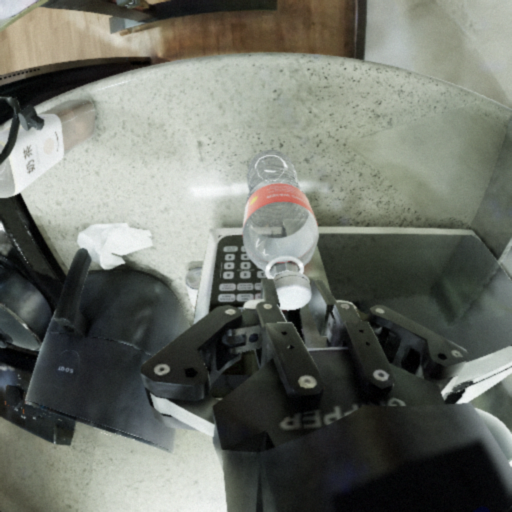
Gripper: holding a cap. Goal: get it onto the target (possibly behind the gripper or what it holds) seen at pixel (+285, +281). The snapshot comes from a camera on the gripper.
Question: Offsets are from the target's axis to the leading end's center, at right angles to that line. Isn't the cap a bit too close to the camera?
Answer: Yes
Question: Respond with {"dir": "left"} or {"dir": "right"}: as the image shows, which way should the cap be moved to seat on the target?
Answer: {"dir": "left"}
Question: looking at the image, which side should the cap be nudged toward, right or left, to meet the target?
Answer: left
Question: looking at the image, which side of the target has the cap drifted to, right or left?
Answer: right
